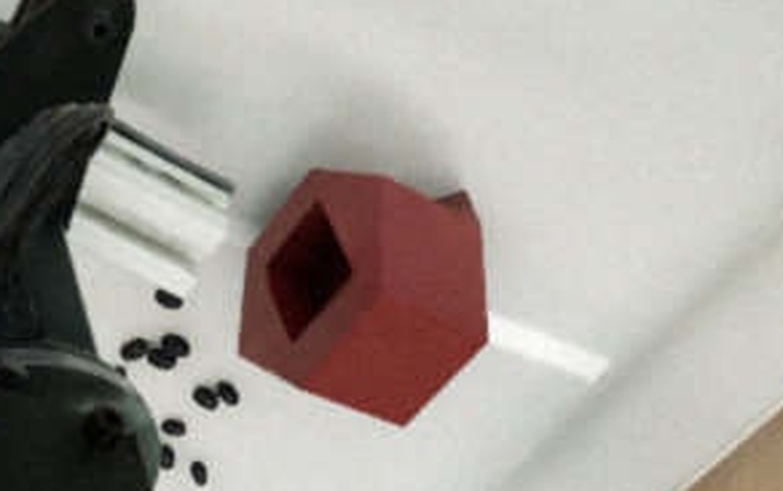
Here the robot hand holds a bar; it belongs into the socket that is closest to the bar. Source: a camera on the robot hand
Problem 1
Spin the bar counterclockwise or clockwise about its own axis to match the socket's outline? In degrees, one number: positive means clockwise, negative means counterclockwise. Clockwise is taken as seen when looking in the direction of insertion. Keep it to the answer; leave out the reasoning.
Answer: 1
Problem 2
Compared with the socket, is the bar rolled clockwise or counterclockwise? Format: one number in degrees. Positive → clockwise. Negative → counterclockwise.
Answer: -1
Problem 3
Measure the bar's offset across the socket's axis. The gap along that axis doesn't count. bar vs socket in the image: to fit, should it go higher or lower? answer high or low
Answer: high
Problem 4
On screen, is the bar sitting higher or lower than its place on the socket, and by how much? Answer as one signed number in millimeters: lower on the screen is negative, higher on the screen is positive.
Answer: -3 mm
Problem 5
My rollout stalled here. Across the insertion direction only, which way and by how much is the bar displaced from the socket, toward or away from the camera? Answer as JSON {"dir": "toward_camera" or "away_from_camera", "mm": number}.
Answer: {"dir": "away_from_camera", "mm": 2}
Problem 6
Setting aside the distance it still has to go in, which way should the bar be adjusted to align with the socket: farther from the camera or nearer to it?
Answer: Nearer
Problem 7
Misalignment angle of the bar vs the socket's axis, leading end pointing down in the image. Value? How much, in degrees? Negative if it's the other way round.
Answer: 4
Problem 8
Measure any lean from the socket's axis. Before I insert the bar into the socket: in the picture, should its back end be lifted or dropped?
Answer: Dropped
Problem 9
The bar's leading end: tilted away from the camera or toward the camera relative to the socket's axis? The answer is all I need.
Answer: toward
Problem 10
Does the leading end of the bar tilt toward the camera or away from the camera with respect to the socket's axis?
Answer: toward
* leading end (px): (211, 240)
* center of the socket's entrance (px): (305, 269)
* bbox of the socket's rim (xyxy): [261, 198, 356, 345]
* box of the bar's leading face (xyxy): [185, 182, 235, 302]
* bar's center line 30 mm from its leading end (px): (93, 178)
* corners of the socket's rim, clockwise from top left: (318, 198), (356, 268), (291, 345), (261, 270)
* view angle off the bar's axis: 79°
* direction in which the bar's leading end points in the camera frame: [0.88, 0.46, 0.14]
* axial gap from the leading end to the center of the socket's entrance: 25 mm
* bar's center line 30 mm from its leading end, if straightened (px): (96, 189)
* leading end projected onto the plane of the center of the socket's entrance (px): (295, 277)
